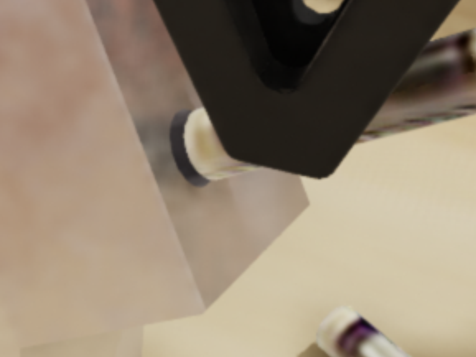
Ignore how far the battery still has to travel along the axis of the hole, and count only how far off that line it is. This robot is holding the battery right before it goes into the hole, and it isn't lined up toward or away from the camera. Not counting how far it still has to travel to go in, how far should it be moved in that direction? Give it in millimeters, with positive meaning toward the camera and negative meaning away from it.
+0.8 mm
